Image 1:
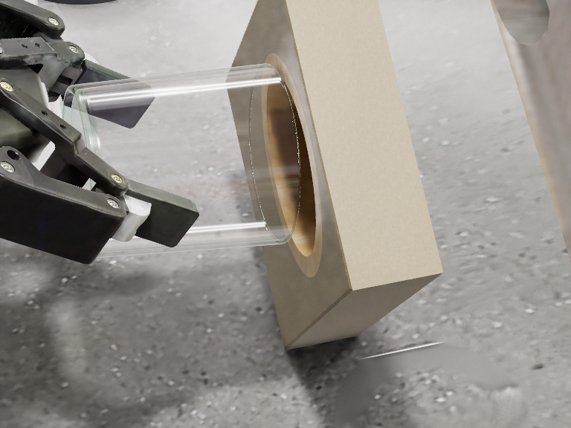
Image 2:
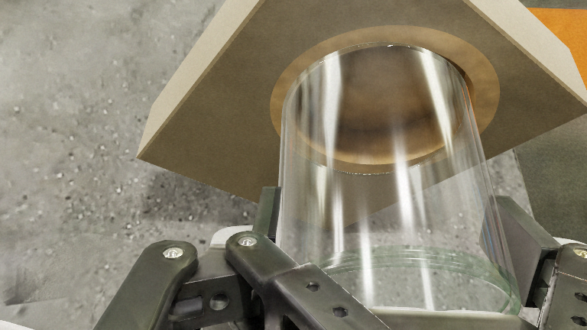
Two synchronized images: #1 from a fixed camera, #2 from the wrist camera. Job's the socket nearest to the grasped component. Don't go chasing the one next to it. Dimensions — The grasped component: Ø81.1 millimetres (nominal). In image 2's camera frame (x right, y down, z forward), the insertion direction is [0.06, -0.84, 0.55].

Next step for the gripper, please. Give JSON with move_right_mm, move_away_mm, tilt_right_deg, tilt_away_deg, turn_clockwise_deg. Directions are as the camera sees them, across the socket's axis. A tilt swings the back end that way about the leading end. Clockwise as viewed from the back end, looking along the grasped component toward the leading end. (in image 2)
{"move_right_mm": 3.4, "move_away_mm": 5.5, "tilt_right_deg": -2, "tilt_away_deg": 6, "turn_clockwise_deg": 0}
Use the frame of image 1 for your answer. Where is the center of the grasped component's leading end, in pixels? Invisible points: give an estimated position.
(275, 153)
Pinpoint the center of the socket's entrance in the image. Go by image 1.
(290, 165)
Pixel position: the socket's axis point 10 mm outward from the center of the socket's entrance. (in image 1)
(268, 169)
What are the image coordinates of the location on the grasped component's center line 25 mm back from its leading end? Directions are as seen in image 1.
(221, 158)
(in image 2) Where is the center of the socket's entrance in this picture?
(380, 115)
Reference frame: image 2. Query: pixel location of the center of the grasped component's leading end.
(372, 117)
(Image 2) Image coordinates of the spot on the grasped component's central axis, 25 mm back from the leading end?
(376, 160)
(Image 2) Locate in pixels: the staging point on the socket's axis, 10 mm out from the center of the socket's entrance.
(381, 132)
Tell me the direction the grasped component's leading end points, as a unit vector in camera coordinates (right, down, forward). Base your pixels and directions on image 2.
[0.05, -0.77, 0.63]
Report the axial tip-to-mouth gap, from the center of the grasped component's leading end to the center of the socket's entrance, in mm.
5.5
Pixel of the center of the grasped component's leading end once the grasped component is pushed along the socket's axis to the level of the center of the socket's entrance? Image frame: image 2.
(372, 108)
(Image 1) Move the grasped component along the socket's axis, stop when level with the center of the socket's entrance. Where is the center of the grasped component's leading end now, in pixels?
(287, 151)
